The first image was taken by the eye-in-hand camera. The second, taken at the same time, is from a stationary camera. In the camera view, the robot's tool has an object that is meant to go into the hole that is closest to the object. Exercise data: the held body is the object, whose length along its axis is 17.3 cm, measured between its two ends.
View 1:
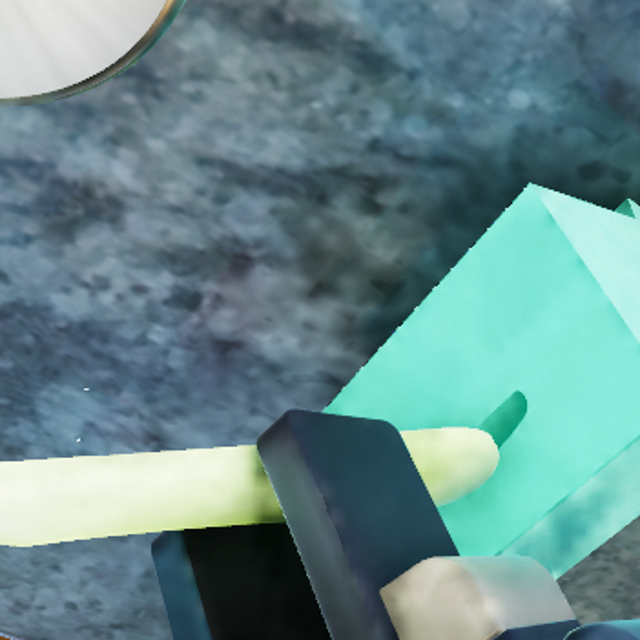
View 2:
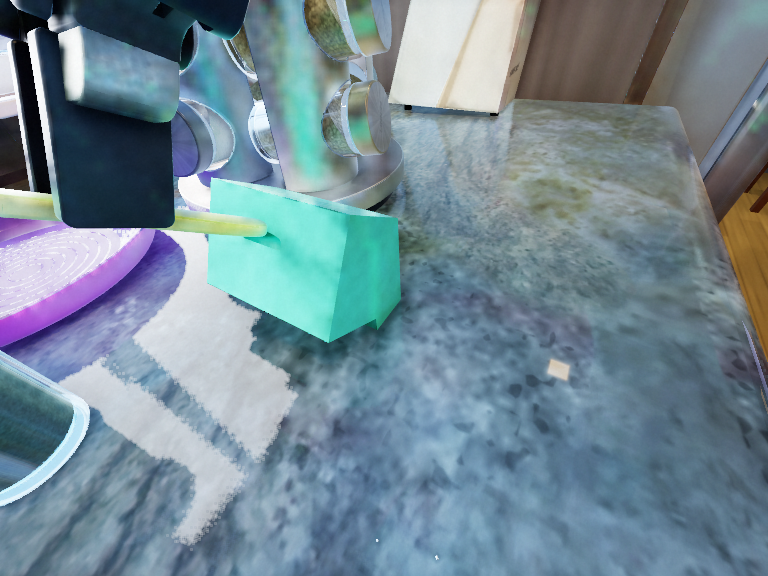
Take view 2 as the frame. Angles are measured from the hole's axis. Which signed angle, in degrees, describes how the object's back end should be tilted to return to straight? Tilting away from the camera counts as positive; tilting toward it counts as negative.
-2°
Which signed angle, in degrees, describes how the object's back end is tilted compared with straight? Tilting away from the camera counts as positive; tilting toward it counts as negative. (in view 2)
+2°
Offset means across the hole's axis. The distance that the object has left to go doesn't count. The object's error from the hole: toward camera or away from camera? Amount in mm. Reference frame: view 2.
Toward camera, 4.0 mm.
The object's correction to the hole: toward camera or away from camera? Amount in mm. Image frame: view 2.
Away from camera, 4.0 mm.
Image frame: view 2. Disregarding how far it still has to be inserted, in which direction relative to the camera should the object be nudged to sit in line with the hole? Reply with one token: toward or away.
away
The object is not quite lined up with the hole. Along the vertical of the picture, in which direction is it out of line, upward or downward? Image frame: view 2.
Upward
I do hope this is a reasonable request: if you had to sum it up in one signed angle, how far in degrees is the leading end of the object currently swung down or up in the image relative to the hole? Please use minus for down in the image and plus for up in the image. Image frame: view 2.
-4°
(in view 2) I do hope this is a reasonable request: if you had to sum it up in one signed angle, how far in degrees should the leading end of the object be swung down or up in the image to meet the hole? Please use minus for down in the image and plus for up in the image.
+4°
